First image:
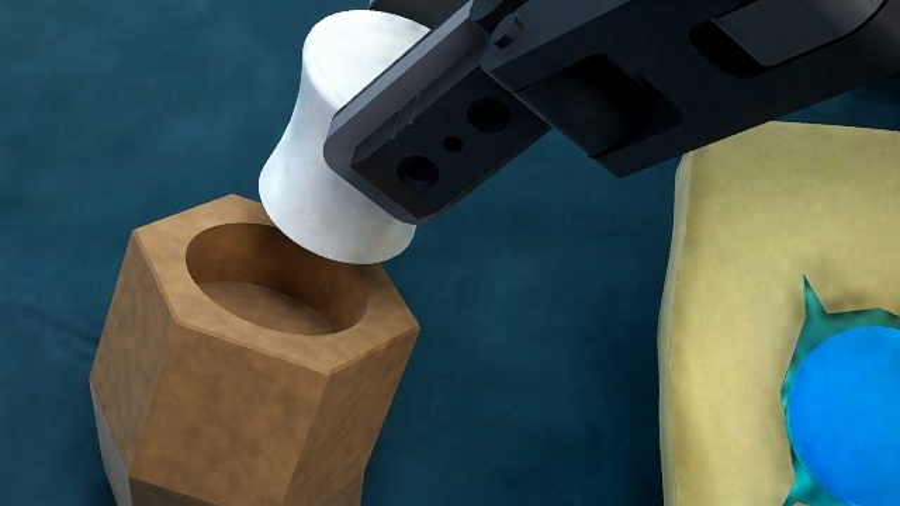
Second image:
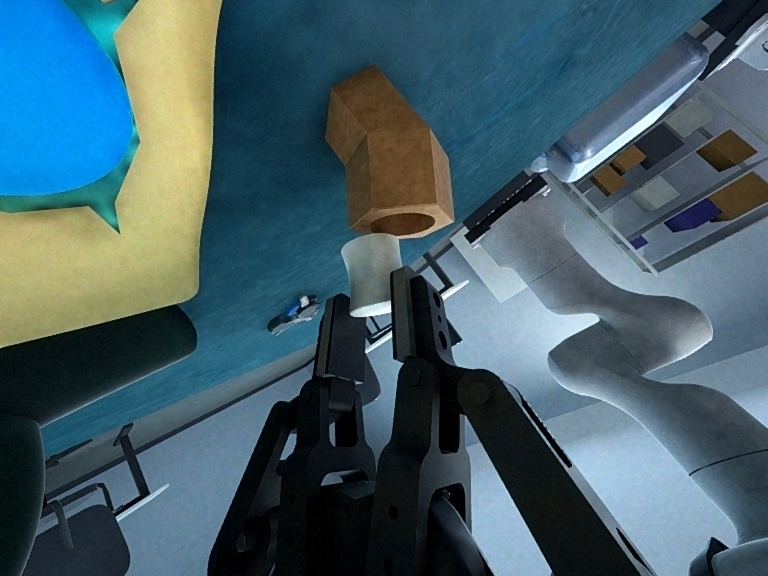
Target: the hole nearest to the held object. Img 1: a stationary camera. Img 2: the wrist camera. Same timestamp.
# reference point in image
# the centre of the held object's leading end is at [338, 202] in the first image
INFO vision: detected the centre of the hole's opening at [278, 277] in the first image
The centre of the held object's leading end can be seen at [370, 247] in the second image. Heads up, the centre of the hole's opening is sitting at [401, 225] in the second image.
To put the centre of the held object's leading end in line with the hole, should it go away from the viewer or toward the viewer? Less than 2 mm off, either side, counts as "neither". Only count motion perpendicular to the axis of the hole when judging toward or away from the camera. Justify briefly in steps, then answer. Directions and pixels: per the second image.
The second image: leading end at [370, 247], hole at [401, 225]
The first image: leading end at [338, 202], hole at [278, 277]
Let g be the gap along the axis, d the offset away from the second image's camera, and s the offset to the right in the second image
s ≈ -15.9 mm
In the second image it looks 8.8 mm out along the axis: 0.95 g + 0.32 d + 0.02 s = 8.8
In the first image it looks 5.6 mm across the axis (right is positive): -0.87 d - 0.49 s = 5.6
Solving: g = 8.7 mm, d = 2.5 mm
Answer: Toward
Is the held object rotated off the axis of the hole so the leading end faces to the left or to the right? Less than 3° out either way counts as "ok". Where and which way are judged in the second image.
Left
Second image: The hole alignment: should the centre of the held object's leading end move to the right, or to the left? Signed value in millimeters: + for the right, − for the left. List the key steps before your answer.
Leading end at [370, 247], hole at [401, 225]
Gap along the axis ≈ 8.8 mm
Pushed straight in, it lands at [369, 230]
Its miss has a component of 32.8 px to the left
Scale that way ≈ 2.06 px/mm
Offset = 32.8 / 2.06 = 15.9 mm
Answer: 15.9
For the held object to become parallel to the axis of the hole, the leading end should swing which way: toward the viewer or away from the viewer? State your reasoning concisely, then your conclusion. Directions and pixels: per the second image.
If it were straight, the held object would be seen about 75° from end-on
It's seen about 66° from end-on
Its rear end leans 75 - 66 = 9° toward the viewer, so its leading end points away from the viewer
Answer: Toward
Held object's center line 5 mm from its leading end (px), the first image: [347, 182]
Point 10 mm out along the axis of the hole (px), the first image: [294, 228]
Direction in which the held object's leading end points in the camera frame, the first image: [-0.35, 0.67, 0.65]
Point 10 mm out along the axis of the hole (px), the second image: [403, 246]
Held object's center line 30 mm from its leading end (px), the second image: [383, 307]
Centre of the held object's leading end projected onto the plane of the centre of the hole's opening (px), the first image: [323, 244]
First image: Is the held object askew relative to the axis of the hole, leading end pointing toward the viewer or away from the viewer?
Away
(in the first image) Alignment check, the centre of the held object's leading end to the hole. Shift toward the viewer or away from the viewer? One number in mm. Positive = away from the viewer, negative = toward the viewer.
-15.2
